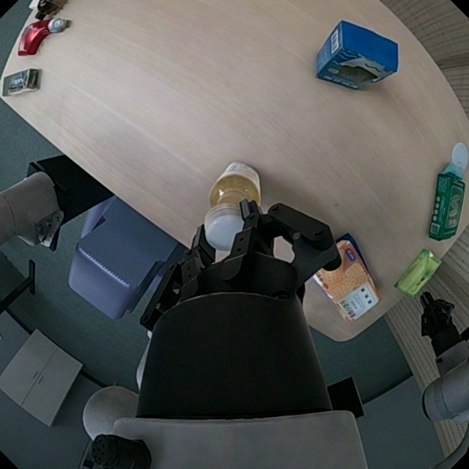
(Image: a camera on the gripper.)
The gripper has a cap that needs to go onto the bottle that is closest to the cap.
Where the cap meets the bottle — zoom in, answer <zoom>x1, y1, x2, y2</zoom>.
<zoom>180, 180, 280, 280</zoom>
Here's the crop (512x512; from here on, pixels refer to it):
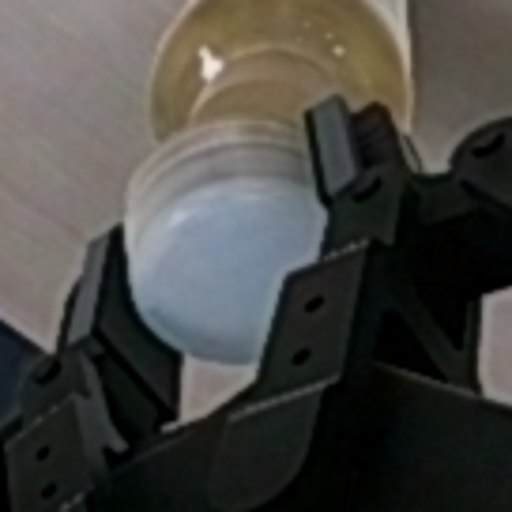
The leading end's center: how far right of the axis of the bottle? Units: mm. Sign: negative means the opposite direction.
-2.6
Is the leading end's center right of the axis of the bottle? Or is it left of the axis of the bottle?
left
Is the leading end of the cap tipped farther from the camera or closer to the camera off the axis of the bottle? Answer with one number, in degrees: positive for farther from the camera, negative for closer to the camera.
-12
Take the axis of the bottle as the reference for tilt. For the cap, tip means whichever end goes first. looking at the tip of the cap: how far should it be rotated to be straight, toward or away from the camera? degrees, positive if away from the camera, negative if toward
+12°
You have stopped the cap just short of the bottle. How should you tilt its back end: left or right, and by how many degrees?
Left, 14°
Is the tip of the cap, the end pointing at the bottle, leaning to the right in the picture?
No
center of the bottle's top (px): (264, 163)
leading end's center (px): (237, 210)
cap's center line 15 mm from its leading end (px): (246, 263)
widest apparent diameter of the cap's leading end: 229 px
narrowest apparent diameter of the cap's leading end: 183 px
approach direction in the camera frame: [0.07, -0.42, 0.90]
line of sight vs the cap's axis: 37°
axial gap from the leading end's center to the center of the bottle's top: 27.8 mm
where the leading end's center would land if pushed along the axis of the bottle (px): (251, 160)
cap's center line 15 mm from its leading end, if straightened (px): (228, 243)
